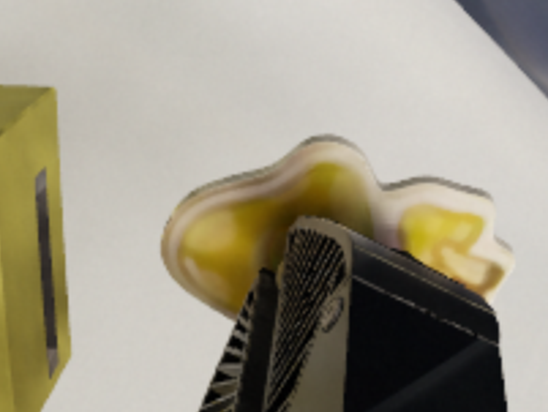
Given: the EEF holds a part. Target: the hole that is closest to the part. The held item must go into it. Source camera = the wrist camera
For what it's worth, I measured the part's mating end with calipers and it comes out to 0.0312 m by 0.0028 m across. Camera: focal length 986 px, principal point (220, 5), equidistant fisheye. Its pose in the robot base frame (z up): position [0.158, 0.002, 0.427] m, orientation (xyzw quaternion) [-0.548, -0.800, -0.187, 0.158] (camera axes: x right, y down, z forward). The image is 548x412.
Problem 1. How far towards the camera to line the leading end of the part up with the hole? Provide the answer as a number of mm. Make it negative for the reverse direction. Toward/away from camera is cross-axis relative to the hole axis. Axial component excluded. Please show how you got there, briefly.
Leading end at (161, 247), hole at (46, 275)
Gap along the axis ≈ 20.1 mm
Pushed straight in, it lands at (61, 241)
Its miss has a component of 12.3 px further from the camera
Scale that way ≈ 1.42 px/mm
Offset = 12.3 / 1.42 = 8.7 mm
=> 8.7
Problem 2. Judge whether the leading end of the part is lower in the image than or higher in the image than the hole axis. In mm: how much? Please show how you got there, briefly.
Leading end at (161, 247), hole at (46, 275)
Gap along the axis ≈ 20.1 mm
Pushed straight in, it lands at (61, 241)
Its miss has a component of 34.9 px toward the top of the picture
Scale that way ≈ 5.13 px/mm
Offset = 34.9 / 5.13 = 6.8 mm
=> 6.8 mm higher
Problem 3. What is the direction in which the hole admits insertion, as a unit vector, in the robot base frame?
[0.33, -0.76, -0.56]
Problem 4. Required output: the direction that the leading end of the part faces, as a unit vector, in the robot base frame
[0.33, -0.73, -0.59]
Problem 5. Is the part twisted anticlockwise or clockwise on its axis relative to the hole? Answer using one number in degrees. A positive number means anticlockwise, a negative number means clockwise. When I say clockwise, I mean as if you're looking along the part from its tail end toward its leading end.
12
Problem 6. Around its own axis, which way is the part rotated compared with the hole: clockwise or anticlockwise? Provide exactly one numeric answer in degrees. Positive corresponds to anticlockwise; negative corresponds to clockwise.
12
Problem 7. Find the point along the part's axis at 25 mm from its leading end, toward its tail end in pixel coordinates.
(290, 252)
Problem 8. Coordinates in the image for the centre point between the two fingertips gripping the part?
(333, 277)
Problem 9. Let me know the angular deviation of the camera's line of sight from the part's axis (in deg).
78
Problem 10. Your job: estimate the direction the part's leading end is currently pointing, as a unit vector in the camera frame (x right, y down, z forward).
[-0.99, 0.00, 0.16]
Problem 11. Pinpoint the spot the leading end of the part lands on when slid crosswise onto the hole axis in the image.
(151, 282)
